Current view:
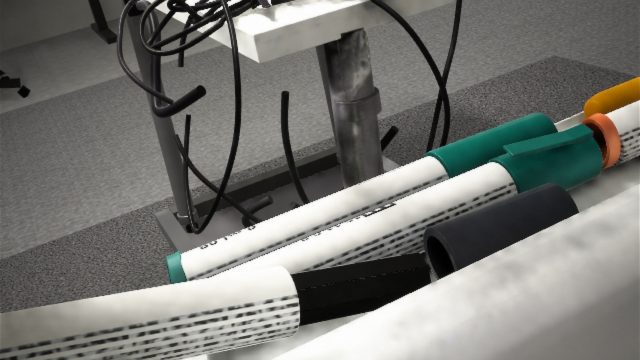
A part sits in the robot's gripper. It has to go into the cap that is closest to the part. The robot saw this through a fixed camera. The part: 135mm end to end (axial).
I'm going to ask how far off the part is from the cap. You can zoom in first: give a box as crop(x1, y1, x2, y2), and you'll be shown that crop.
crop(210, 70, 500, 360)
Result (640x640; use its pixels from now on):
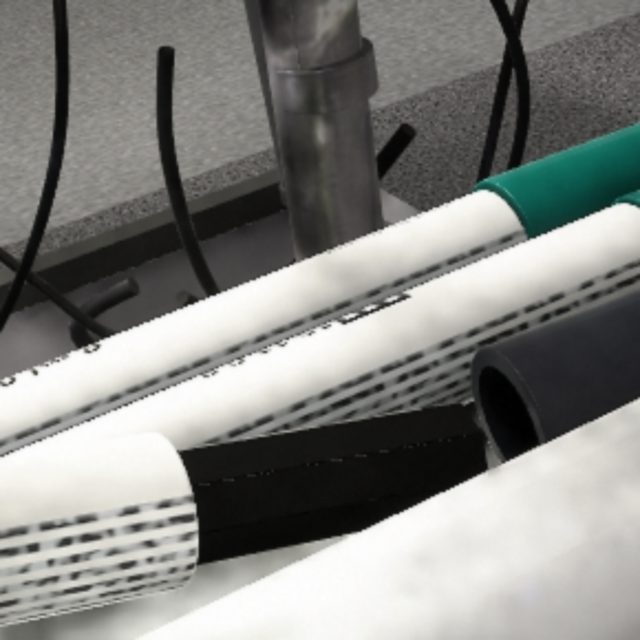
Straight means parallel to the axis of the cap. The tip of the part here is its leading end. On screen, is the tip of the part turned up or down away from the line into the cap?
down
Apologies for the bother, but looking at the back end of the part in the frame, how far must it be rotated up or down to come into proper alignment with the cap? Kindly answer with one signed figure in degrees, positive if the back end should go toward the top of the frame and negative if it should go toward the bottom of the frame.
-10°
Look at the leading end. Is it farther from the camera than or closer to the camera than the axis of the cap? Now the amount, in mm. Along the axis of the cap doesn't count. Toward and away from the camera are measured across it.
2.6 mm closer
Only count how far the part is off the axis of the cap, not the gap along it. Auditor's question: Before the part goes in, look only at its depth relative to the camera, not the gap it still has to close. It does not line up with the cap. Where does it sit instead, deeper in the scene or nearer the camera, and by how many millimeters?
Nearer the camera, 2.6 mm
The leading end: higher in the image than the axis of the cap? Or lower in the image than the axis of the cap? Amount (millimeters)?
1.3 mm lower
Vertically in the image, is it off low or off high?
Low
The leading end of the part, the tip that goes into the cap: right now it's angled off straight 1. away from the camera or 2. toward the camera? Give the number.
1
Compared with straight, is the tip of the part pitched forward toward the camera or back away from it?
The tip is pitched back away from the camera.
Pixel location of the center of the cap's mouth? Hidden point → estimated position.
(511, 421)
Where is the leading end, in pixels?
(458, 455)
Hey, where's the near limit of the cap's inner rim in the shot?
(532, 412)
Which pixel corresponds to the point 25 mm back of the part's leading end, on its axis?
(275, 490)
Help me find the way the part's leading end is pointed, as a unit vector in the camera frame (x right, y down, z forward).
[0.91, -0.11, 0.40]
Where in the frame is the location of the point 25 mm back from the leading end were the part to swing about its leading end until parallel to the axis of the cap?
(274, 531)
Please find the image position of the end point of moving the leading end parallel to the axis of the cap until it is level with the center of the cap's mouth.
(522, 428)
